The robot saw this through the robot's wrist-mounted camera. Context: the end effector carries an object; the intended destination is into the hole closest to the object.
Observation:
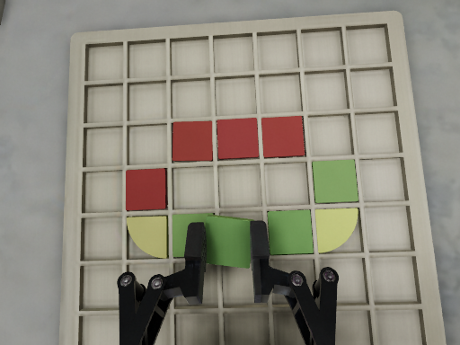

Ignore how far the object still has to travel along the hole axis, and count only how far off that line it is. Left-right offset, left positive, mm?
7.3 mm
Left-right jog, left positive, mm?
-7.3 mm
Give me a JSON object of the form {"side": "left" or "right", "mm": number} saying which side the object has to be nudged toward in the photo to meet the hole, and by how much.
{"side": "right", "mm": 7.3}
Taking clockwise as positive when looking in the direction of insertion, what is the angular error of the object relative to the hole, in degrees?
9.2°
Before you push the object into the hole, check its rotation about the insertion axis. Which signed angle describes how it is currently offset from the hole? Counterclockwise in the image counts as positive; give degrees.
-9.2°
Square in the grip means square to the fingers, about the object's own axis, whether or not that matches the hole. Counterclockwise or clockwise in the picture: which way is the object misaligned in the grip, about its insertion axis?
clockwise
